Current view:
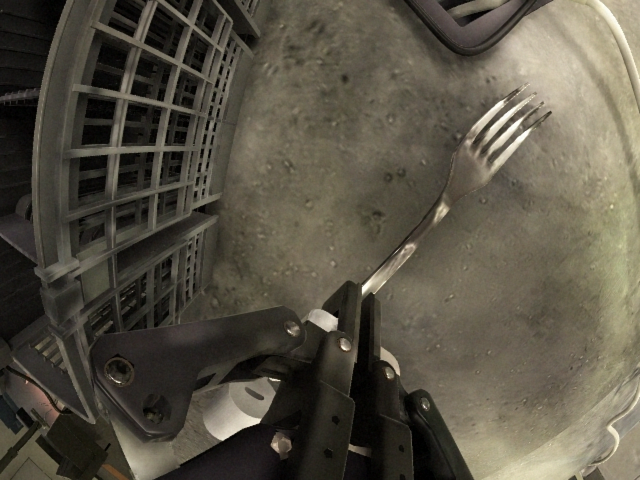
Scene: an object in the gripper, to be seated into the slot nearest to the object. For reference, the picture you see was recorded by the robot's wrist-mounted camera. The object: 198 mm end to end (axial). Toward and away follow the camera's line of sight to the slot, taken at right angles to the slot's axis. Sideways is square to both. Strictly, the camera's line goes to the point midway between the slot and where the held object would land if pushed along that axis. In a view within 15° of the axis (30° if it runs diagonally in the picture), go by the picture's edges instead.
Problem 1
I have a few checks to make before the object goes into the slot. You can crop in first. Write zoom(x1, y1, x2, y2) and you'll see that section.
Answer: zoom(210, 320, 310, 420)
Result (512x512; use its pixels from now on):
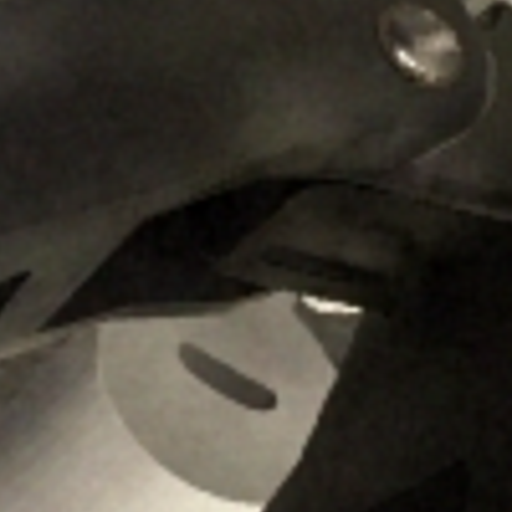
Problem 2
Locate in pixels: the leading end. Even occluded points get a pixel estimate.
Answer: (312, 301)
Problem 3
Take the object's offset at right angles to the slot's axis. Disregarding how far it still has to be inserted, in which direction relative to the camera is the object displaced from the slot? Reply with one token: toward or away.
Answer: away
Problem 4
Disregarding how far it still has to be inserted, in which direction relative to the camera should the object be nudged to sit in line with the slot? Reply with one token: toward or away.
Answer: toward
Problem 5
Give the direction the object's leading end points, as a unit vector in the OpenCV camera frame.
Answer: [-0.62, 0.74, 0.28]
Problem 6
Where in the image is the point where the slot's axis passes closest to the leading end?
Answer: (297, 315)
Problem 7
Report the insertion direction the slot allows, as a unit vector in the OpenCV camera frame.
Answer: [-0.60, 0.75, 0.27]
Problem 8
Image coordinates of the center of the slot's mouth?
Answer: (226, 380)
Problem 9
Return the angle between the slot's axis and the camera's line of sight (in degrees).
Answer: 42
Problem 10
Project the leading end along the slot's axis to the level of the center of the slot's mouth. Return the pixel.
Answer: (242, 367)
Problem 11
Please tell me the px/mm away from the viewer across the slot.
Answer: 5.9
